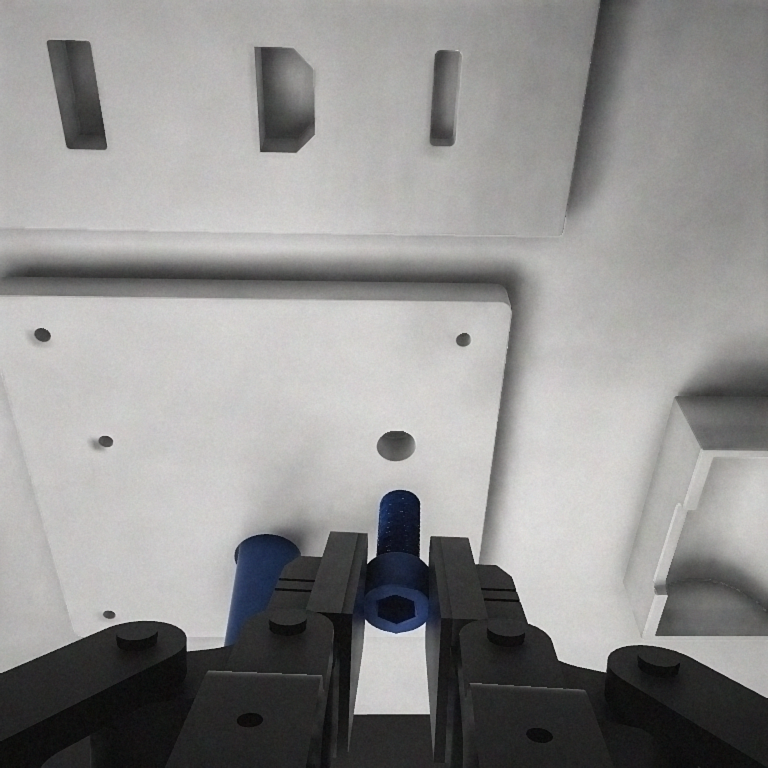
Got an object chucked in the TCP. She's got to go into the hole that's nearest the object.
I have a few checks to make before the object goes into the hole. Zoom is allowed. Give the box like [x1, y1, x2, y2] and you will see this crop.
[230, 300, 590, 660]
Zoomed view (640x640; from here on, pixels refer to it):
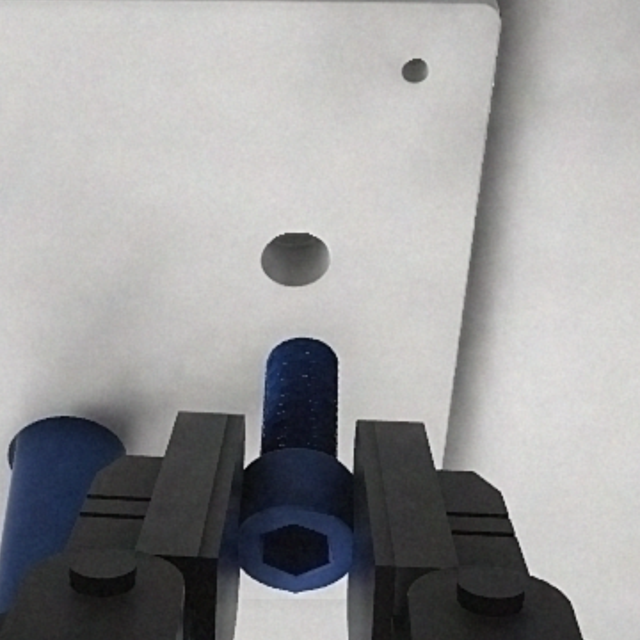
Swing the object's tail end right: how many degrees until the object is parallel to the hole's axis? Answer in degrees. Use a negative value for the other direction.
3.6
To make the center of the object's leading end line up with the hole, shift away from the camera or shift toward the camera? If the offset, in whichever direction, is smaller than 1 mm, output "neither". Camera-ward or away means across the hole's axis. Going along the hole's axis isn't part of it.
Away
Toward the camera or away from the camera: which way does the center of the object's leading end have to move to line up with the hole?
Away
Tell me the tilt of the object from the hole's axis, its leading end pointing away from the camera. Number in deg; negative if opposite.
1.9
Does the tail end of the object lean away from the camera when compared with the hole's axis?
No
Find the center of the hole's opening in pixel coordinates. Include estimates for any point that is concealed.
(295, 260)
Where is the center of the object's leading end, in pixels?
(302, 361)
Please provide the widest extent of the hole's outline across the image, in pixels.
68 px
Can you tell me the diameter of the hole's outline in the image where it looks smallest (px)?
53 px
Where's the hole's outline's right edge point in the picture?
(330, 258)
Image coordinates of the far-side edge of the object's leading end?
(303, 388)
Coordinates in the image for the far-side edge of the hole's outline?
(297, 286)
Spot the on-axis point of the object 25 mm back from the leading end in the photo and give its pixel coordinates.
(296, 525)
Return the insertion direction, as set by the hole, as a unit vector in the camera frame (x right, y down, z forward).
[-0.02, -0.58, 0.82]
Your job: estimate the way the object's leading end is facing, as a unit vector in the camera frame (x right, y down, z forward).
[0.04, -0.55, 0.83]
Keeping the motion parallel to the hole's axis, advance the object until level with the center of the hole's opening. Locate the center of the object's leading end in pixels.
(294, 219)
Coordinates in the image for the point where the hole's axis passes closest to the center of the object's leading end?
(303, 403)
